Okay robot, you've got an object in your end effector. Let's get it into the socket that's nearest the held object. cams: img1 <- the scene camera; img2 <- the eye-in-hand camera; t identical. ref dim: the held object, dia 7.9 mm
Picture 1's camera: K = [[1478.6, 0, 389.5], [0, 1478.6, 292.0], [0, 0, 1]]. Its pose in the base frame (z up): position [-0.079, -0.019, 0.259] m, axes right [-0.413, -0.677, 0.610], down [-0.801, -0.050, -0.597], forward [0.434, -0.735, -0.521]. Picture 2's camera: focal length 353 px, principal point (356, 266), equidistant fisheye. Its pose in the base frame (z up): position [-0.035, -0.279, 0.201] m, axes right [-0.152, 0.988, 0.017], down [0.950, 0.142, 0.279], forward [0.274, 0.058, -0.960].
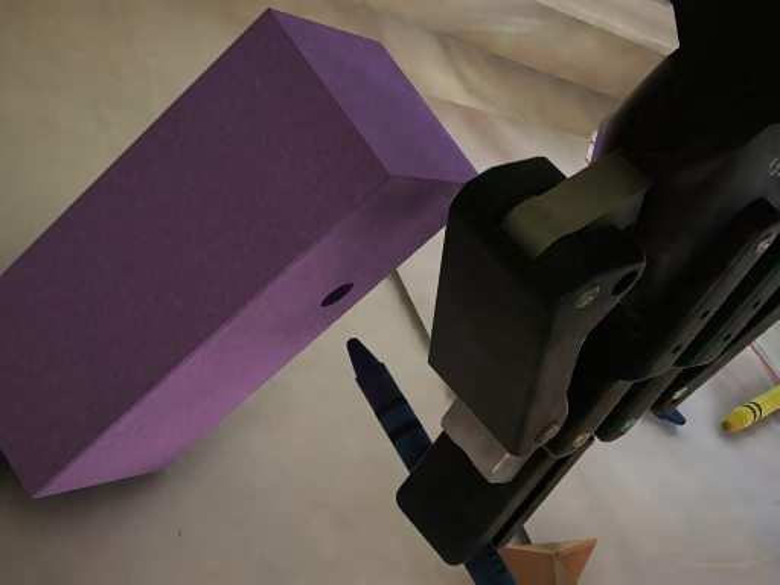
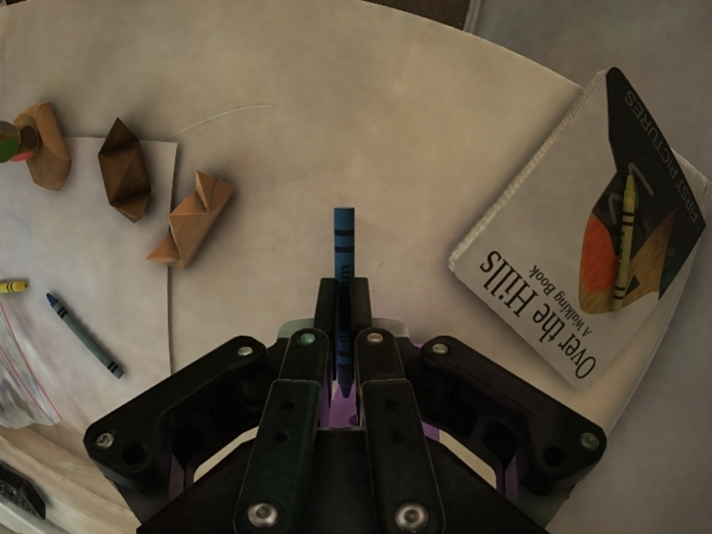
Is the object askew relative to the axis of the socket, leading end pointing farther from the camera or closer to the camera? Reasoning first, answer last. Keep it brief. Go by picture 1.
If it were straight, the object would be seen about 76° from end-on
It's seen about 73° from end-on
Its rear end leans 76 - 73 = 3° closer to the camera, so its leading end points farther from the camera
Answer: farther

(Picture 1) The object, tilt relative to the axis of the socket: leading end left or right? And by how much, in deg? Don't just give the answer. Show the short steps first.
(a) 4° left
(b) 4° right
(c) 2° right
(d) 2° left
Leading end at (350, 339)
50 mm back along its center line: (460, 524)
If it were straight, that would be at (474, 517)
The difference has a component of 14.8 px left
At about 4.5 px/mm, that's 14.8 / 4.5 = 3.3 mm
Its rear end leans asin(3.3 / 50) = 4° that way, so its leading end points right
Answer: b

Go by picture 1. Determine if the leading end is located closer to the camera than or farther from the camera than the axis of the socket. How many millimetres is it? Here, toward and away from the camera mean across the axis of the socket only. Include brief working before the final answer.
Picture 1: leading end at (350, 339), socket at (337, 294)
Picture 2: leading end at (346, 397), socket at (358, 420)
Let g be the gap along the axis, d the offset away from picture 1's camera, and s the offset to the right in picture 1
s ≈ -3.3 mm
In picture 1 it looks 10.2 mm out along the axis: 0.96 g + 0.27 d = 10.2
In picture 2 it looks -4.6 mm across the axis (right is positive): -0.79 d - 0.61 s = -4.6
Solving: g = 8.3 mm, d = 8.4 mm
Answer: farther, 8.4 mm
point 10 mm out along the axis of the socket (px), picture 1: (361, 329)
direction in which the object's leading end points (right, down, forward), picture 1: [-0.50, -0.81, 0.31]
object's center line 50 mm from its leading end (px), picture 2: (344, 297)
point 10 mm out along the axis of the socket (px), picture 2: (356, 403)
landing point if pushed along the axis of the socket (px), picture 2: (347, 410)
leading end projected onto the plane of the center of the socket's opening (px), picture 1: (330, 311)

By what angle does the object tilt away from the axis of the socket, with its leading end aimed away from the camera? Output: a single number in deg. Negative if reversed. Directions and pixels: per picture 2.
-1
